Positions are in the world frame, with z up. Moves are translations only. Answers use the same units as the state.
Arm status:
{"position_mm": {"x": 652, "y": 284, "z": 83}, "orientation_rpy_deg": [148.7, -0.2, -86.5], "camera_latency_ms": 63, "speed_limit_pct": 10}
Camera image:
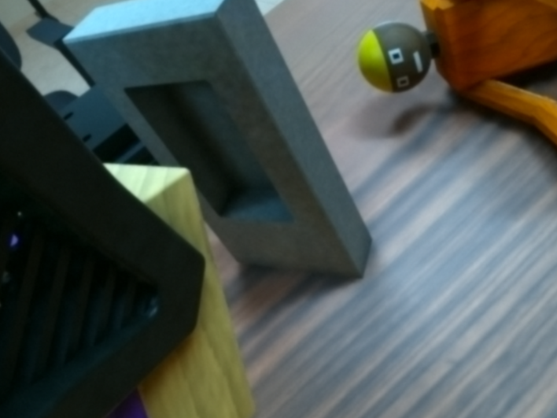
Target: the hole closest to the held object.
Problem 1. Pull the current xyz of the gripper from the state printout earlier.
{"x": 652, "y": 284, "z": 83}
